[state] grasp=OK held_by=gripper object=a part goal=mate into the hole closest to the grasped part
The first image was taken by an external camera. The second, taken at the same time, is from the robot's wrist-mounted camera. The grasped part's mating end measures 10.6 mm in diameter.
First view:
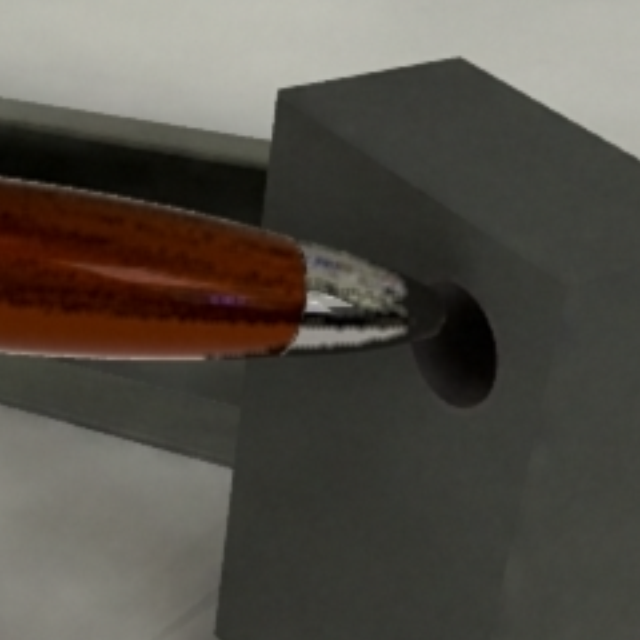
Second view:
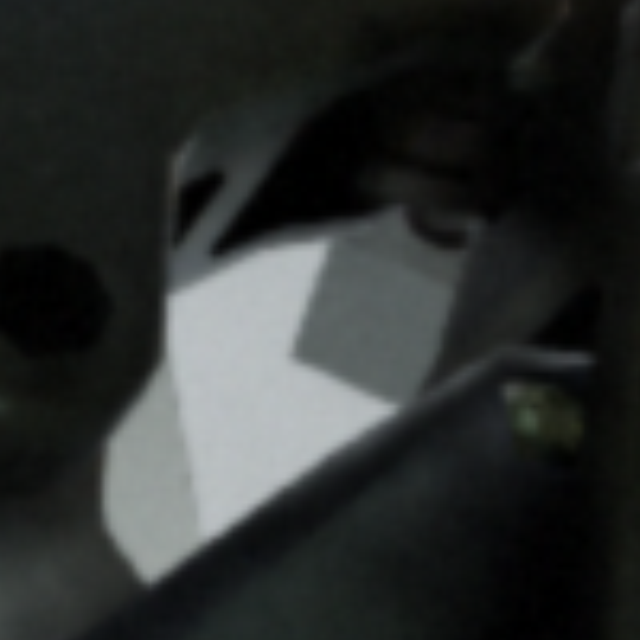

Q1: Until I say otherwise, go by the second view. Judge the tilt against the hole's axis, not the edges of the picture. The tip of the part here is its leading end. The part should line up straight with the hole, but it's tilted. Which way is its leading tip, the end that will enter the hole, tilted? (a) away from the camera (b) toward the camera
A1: a
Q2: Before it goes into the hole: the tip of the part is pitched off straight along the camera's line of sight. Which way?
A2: Away from the lens
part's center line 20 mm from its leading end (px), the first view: [225, 290]
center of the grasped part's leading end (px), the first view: [437, 314]
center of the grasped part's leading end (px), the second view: [436, 219]
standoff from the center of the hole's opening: 3.3 mm
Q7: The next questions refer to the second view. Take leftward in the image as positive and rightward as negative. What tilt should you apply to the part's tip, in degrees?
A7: -16°
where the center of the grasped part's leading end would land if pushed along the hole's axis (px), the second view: [430, 236]
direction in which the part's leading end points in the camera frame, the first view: [0.87, 0.09, 0.49]
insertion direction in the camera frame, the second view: [-0.37, 0.75, 0.55]
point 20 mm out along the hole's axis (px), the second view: [489, 111]
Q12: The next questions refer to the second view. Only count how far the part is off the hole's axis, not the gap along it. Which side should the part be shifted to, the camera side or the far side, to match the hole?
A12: The far side, 4.3 mm.
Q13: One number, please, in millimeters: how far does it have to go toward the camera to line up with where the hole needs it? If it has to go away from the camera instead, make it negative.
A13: -4.3 mm
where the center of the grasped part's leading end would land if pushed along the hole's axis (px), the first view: [465, 305]
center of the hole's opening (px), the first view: [452, 344]
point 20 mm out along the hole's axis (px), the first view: [271, 401]
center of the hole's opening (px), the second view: [445, 220]
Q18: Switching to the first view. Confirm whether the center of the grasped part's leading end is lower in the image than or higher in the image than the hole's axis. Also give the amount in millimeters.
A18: 3.0 mm higher
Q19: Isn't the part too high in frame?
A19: Yes
